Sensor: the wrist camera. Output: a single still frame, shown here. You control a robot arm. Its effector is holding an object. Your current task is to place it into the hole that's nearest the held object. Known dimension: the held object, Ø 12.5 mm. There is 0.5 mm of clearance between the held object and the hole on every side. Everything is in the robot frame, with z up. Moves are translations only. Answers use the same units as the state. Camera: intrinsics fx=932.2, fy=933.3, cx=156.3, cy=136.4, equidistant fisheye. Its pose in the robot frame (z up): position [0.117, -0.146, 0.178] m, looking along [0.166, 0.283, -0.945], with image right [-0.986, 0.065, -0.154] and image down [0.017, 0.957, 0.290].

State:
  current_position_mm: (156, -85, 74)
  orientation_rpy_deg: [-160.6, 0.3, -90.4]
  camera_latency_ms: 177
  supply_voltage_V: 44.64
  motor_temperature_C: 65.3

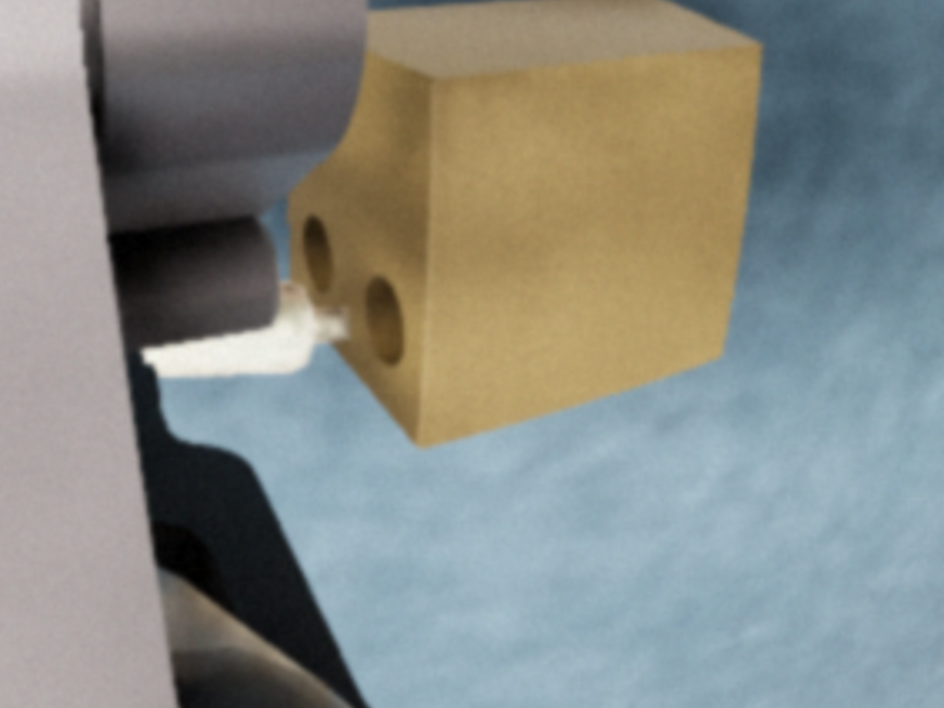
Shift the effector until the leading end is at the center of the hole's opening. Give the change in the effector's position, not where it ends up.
(-5, 2, -4)
